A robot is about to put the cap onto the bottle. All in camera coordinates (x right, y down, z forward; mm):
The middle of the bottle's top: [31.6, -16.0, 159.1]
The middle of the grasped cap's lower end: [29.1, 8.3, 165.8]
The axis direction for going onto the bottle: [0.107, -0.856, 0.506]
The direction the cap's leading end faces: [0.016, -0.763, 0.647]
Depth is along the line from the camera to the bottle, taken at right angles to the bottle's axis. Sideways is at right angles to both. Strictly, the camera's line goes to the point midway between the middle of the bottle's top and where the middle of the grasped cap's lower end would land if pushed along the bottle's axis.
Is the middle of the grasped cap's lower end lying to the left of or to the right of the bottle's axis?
Left
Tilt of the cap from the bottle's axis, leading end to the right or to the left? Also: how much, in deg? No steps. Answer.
Left, 7 degrees
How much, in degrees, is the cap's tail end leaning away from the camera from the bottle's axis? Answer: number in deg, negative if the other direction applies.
-9
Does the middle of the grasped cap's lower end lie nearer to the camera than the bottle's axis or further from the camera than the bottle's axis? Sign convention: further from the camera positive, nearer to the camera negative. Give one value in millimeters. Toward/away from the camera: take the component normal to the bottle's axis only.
+18
